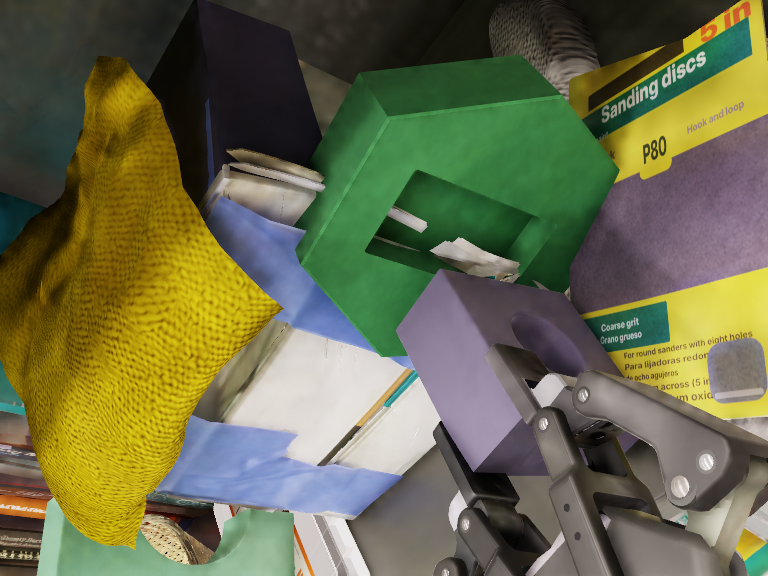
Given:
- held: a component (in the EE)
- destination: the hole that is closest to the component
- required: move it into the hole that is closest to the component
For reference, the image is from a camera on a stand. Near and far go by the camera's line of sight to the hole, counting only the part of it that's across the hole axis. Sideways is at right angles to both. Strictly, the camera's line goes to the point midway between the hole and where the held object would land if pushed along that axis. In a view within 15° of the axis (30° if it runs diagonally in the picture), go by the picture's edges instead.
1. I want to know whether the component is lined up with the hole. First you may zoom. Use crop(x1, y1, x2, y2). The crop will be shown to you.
crop(250, 120, 600, 470)
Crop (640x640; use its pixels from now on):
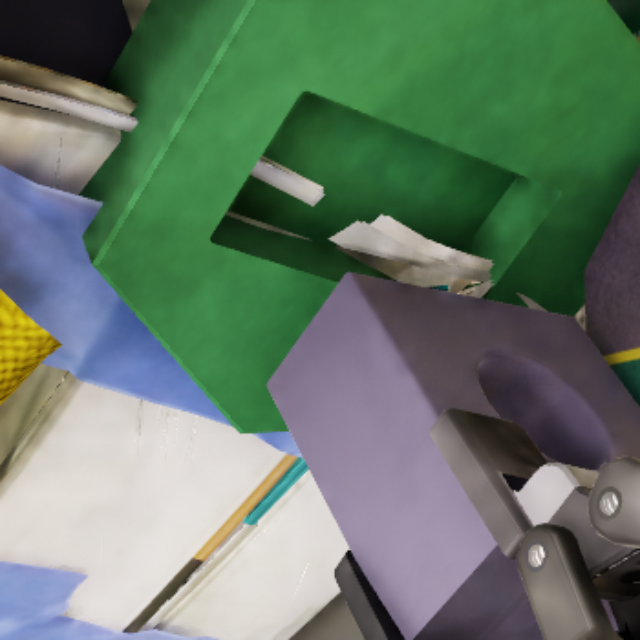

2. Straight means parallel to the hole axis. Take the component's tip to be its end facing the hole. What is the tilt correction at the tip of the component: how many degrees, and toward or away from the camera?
8° away from the camera

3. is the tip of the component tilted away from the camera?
no

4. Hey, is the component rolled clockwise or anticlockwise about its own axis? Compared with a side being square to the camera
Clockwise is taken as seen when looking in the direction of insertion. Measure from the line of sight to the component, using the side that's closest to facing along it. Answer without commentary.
anticlockwise

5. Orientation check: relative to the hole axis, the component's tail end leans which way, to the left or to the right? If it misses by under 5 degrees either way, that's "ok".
ok

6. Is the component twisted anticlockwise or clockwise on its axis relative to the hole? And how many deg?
2 degrees anticlockwise

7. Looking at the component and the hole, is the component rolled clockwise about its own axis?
no

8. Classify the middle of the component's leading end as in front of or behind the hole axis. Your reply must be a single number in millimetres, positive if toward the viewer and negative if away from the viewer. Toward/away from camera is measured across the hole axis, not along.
-26

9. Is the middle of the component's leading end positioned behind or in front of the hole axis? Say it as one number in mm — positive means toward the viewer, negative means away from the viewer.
-26

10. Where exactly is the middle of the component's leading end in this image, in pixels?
(425, 349)

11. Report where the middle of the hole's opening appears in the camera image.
(391, 215)

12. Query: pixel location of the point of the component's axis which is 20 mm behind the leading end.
(462, 410)

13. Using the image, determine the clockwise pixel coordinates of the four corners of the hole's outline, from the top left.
(303, 89), (564, 192), (466, 323), (207, 241)

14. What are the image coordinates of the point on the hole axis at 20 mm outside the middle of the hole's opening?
(424, 266)

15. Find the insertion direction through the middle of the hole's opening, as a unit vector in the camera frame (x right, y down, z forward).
[-0.29, -0.61, 0.74]

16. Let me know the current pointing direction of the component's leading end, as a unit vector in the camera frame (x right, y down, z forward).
[-0.36, -0.68, 0.64]

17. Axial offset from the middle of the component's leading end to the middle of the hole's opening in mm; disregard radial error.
18 mm

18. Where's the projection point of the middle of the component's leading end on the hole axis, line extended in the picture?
(421, 261)

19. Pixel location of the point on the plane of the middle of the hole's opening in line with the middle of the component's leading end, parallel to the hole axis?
(397, 303)
